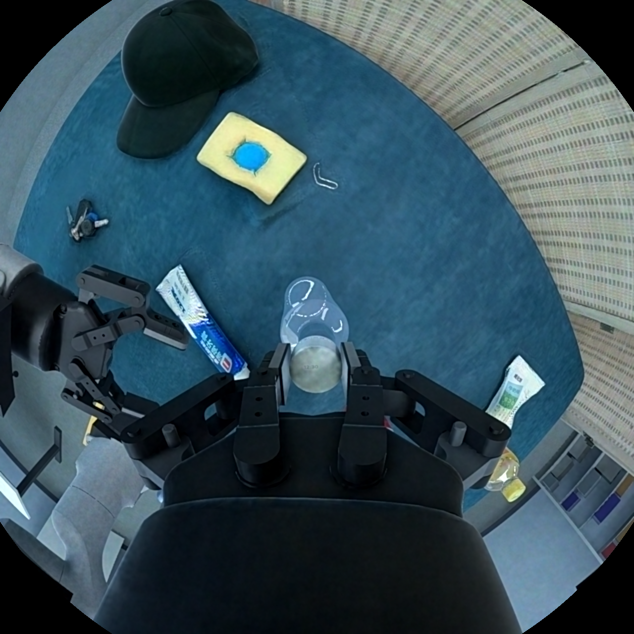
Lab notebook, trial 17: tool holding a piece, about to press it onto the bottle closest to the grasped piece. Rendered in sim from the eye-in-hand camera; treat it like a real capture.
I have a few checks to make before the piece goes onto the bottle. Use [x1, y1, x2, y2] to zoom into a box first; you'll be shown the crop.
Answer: [280, 310, 380, 410]
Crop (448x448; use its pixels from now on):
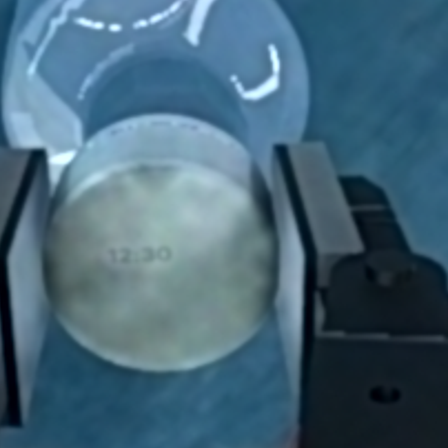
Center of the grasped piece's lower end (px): (162, 216)
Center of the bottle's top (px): (169, 159)
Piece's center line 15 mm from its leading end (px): (160, 266)
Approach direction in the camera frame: [-0.07, -0.27, 0.96]
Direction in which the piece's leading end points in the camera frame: [0.01, -0.29, 0.96]
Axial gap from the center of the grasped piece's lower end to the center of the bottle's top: 15.8 mm
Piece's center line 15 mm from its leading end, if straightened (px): (170, 264)
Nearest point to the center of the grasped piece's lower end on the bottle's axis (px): (178, 201)
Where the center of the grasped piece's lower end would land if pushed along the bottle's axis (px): (154, 173)
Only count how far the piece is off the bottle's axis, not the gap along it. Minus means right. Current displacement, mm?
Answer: 2.6 mm
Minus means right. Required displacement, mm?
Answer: -2.6 mm
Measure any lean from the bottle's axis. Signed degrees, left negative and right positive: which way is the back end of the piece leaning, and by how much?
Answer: -5.0°
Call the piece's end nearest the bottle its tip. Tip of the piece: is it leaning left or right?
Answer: Right.
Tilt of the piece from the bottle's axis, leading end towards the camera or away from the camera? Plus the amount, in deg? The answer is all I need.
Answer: Towards, 0.1°
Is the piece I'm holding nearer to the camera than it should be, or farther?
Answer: It's farther than it should be.
